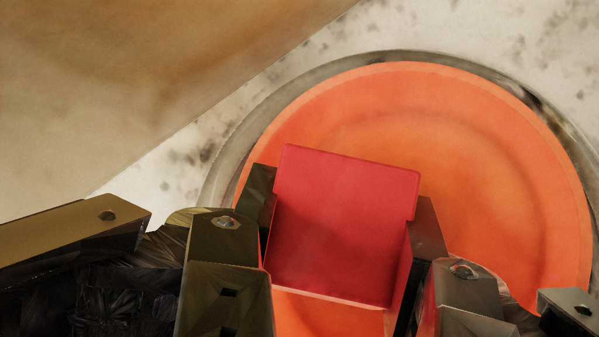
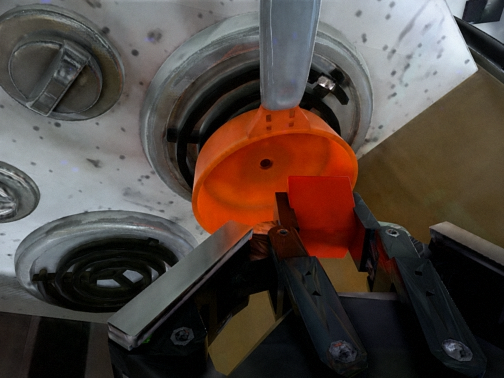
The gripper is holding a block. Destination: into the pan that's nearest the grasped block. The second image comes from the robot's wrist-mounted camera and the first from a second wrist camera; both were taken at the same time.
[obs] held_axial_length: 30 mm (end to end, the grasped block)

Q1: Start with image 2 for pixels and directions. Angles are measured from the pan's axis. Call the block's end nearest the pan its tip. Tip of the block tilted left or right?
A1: Right

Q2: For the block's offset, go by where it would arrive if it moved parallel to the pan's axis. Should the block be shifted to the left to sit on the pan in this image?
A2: Yes

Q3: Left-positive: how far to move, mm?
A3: 18.1 mm

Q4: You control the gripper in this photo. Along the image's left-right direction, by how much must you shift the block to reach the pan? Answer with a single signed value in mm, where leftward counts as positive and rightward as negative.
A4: +18.1 mm
